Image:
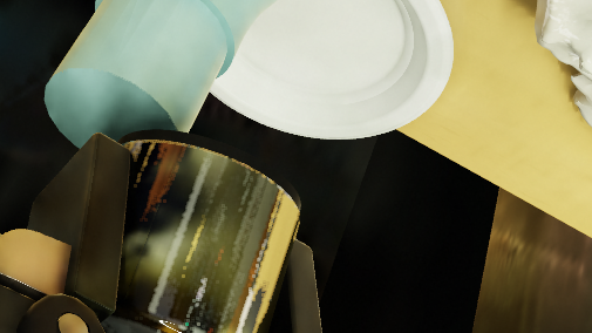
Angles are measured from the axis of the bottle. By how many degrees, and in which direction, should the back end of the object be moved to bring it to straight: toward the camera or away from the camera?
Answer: 9°, toward the camera
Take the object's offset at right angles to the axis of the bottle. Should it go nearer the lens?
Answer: No
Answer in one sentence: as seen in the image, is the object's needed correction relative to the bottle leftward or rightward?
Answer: Its needed correction is leftward.
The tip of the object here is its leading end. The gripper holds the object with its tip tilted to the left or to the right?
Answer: The tip is tilted to the left.
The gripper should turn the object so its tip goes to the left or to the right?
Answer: So the tip goes to the right.
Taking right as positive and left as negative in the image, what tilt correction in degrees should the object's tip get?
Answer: 5°
